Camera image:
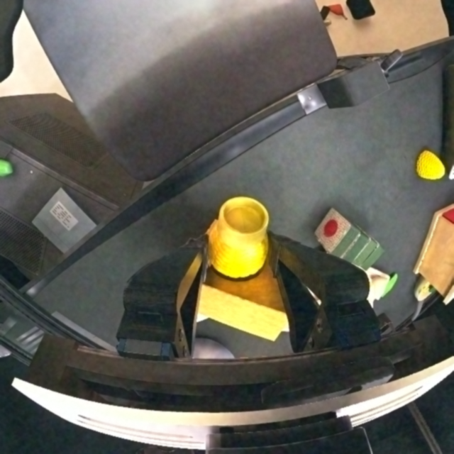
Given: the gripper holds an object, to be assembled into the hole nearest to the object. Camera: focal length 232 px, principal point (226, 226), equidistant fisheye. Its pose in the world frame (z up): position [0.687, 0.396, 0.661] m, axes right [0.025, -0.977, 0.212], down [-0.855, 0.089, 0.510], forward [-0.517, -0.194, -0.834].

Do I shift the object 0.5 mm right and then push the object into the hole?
Not yet. Swing the object's back end 11° to the far side, pivoting on its leading end. Then make that move, and push it straight in.

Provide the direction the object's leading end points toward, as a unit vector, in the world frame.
[-0.92, -0.04, -0.38]

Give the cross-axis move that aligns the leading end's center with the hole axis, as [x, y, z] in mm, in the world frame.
[0.0, -0.5, 0.1]

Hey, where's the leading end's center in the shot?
(236, 252)

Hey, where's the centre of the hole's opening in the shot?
(236, 257)

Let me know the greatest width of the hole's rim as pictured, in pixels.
59

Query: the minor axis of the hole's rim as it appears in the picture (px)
45

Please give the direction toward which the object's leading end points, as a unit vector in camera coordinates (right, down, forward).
[-0.07, 0.59, 0.80]

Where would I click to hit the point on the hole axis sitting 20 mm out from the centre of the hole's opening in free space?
(239, 235)

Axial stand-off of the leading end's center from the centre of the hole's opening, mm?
5.1 mm

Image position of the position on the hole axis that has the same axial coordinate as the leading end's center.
(237, 252)

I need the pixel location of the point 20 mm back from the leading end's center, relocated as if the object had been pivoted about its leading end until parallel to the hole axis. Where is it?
(239, 229)
